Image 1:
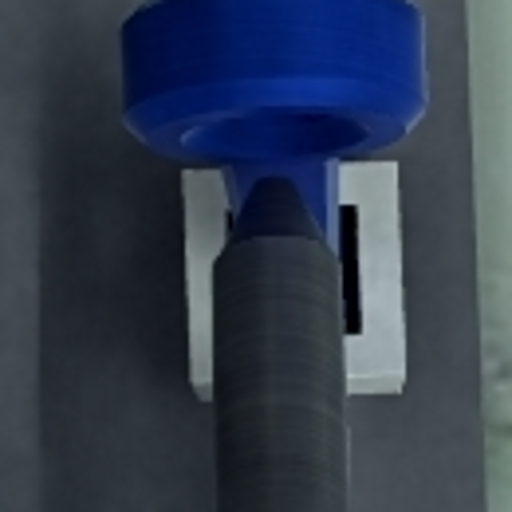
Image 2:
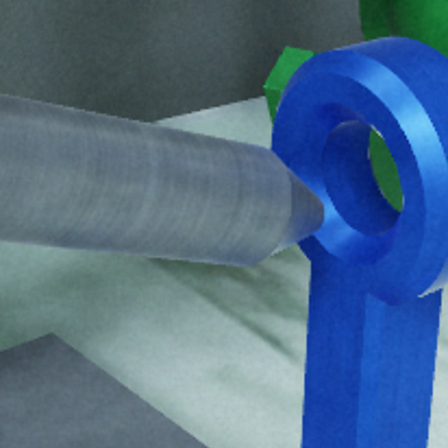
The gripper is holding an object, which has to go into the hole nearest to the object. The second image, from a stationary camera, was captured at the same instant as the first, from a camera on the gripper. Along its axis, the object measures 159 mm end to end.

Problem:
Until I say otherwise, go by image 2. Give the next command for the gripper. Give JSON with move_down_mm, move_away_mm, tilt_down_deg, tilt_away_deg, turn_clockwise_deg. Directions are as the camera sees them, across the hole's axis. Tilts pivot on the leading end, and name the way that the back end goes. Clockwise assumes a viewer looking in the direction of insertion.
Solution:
{"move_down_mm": -1.9, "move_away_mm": -1.7, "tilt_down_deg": 19, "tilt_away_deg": 13, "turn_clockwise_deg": 0}

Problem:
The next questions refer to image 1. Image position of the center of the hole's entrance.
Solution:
(275, 136)

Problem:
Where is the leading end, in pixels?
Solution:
(273, 186)

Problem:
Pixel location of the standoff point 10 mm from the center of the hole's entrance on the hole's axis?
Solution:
(280, 245)

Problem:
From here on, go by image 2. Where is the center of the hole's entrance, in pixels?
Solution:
(344, 184)

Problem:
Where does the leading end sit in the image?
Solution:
(311, 214)

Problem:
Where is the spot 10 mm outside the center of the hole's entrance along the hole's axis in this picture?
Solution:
(270, 209)

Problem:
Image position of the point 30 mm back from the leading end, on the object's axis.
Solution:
(76, 179)

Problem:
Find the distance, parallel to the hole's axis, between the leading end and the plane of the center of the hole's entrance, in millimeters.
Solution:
4 mm

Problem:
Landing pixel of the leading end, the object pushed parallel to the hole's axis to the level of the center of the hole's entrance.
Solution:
(340, 204)

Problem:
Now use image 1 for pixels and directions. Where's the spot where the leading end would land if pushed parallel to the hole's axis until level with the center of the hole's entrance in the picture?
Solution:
(272, 142)
